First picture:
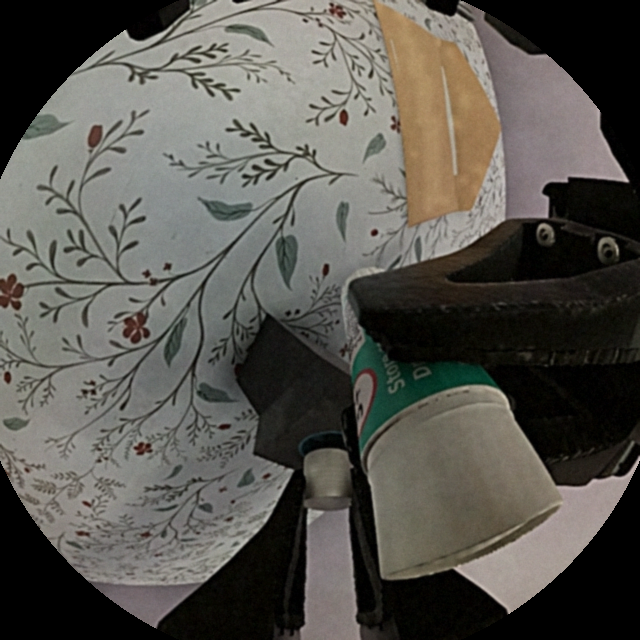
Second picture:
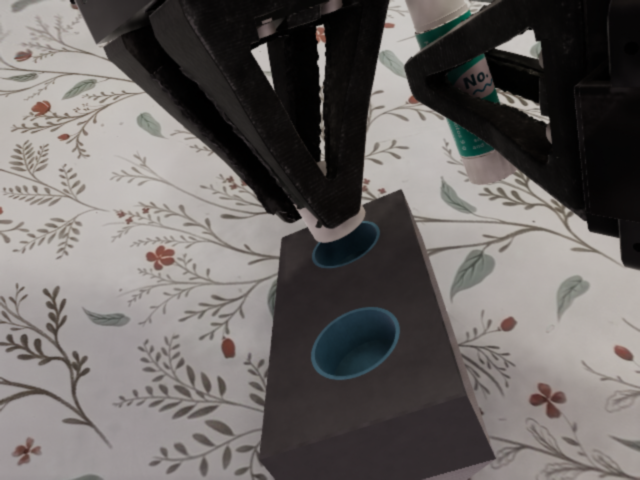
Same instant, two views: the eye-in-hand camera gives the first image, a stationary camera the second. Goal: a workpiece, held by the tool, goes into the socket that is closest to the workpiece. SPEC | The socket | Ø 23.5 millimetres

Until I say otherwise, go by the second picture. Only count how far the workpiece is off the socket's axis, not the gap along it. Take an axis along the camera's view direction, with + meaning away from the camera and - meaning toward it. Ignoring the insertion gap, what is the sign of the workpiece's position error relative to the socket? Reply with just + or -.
+

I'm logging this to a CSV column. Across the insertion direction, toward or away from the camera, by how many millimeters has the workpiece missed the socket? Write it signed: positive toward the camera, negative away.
-1.2

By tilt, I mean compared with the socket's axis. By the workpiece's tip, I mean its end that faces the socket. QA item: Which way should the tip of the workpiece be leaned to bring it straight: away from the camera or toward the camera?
The tip should be leaned 2° away from the camera.

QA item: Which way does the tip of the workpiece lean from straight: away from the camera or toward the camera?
The tip leans 2° toward the camera.

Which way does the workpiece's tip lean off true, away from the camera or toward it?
Toward

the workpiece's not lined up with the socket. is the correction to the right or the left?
to the left

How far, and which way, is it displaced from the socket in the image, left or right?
1.4 mm right

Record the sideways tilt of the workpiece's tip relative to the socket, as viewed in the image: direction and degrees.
Right, 3°

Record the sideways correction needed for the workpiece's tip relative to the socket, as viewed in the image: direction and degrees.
Left, 3°
